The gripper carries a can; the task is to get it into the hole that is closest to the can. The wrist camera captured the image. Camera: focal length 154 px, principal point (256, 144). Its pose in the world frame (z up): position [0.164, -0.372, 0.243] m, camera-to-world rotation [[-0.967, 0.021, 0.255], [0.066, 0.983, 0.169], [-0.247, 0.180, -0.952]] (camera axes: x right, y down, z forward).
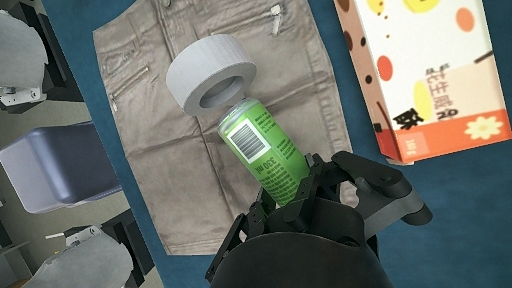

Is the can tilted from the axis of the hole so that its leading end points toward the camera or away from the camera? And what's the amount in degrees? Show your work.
If it were straight, the can would be seen about 77° from end-on
It's seen about 79° from end-on
Its tail end leans 79 - 77 = 2° away from the camera, so its leading end points toward the camera
Final answer: Toward, 2°
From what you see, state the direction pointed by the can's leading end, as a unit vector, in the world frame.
[0.59, -0.81, 0.07]
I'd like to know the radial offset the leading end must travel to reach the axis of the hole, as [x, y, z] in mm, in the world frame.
[1.7, 1.0, -7.3]
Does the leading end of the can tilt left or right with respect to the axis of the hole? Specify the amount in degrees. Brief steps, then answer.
Leading end at (234, 111)
50 mm back along its center line: (263, 146)
If it were straight, that would be at (258, 149)
The difference has a component of 5.2 px right
At about 0.9 px/mm, that's 5.2 / 0.9 = 5.8 mm
Its tail end leans asin(5.8 / 50) = 7° that way, so its leading end points left
Final answer: Left, 7°
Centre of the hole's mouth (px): (222, 93)
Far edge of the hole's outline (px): (227, 100)
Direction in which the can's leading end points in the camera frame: [-0.64, -0.77, -0.05]
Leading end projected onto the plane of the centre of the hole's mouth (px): (220, 91)
